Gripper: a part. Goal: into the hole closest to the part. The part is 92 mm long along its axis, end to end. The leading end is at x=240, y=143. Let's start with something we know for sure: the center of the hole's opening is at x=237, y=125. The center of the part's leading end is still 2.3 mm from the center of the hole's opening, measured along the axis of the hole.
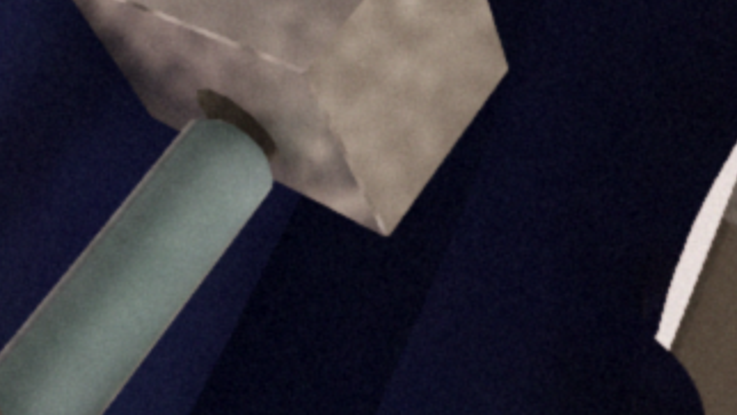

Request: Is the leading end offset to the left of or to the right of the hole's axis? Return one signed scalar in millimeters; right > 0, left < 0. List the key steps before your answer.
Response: Leading end at x=240, y=143, hole at x=237, y=125
Gap along the axis ≈ 2.3 mm
Pushed straight in, it lands at x=248, y=133
Its miss has a component of 13.1 px right
Scale that way ≈ 5.81 px/mm
Offset = 13.1 / 5.81 = 2.3 mm
Answer: +2.3

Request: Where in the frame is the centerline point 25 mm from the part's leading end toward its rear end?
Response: x=149, y=257

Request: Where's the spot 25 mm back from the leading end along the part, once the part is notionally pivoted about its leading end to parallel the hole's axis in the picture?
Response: x=147, y=256
